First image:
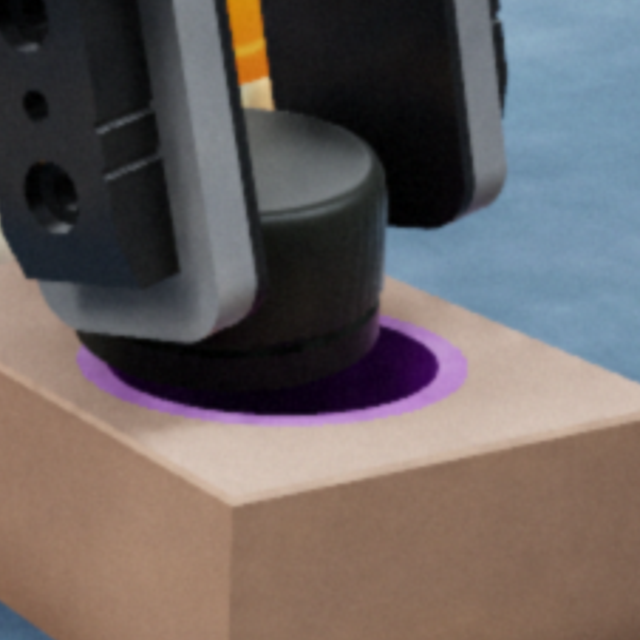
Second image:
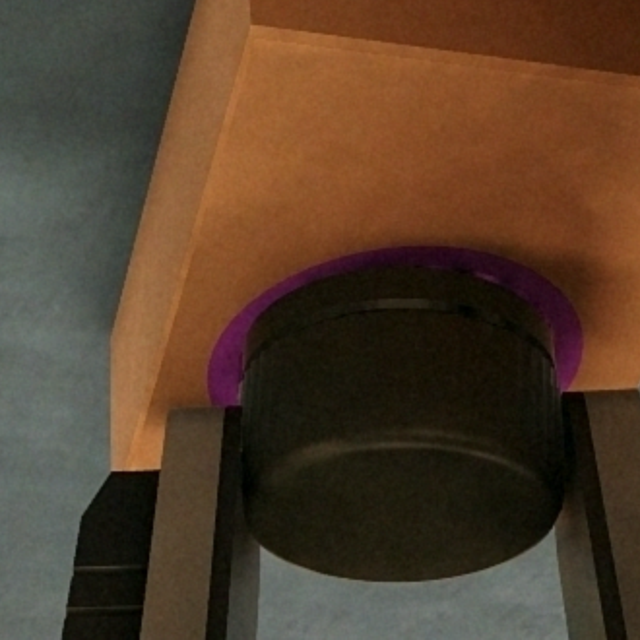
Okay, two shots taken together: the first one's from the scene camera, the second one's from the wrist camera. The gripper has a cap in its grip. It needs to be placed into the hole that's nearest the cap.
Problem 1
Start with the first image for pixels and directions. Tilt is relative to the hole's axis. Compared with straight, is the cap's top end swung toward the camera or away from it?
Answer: The top end is swung toward the camera.
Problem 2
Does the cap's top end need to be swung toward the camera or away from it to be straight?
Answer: The top end needs to be swung away from the camera.
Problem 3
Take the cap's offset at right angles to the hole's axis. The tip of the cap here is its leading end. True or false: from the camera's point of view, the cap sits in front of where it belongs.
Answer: False
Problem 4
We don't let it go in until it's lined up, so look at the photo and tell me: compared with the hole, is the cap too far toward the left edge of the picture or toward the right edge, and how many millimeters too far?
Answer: Toward the left edge, 4 mm
